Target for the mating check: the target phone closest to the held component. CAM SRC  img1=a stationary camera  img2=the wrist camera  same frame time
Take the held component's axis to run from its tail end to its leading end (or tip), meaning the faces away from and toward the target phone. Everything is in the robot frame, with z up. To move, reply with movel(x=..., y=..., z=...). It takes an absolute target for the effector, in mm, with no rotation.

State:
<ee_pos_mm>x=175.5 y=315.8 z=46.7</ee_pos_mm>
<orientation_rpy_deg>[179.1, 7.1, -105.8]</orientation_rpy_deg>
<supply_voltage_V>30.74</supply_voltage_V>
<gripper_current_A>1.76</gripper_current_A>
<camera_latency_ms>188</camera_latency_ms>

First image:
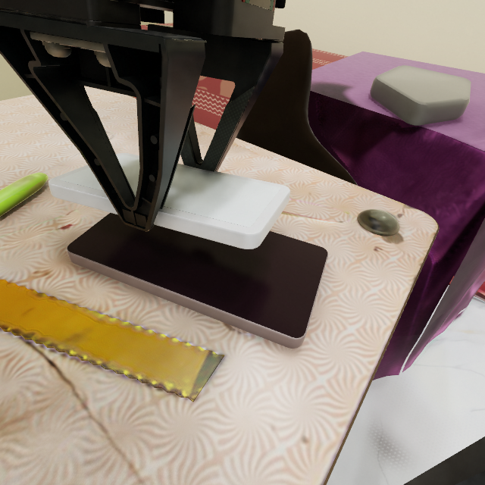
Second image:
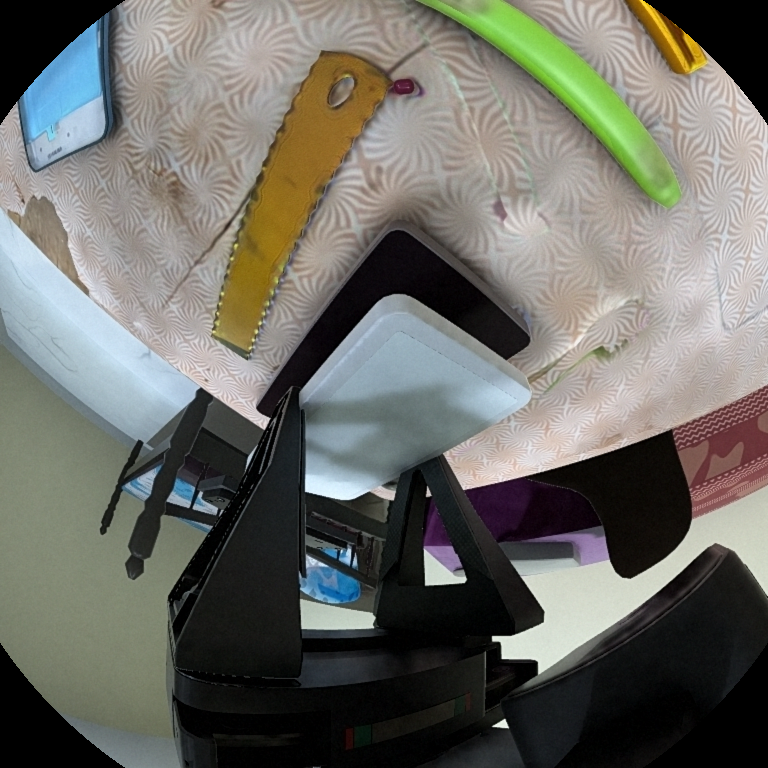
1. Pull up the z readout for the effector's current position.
46.7 mm
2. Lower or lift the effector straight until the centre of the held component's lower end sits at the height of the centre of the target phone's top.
movel(x=175.5, y=315.8, z=12.8)
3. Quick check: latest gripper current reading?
1.76 A
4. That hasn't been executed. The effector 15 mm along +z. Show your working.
Now at x=175.5 y=315.8 z=46.7
Move by x=0.0 y=0.0 z=15.0
x: 175.5 + 0.0 = 175.5
y: 315.8 + 0.0 = 315.8
z: 46.7 + 15.0 = 61.7
=> movel(x=175.5, y=315.8, z=61.7)
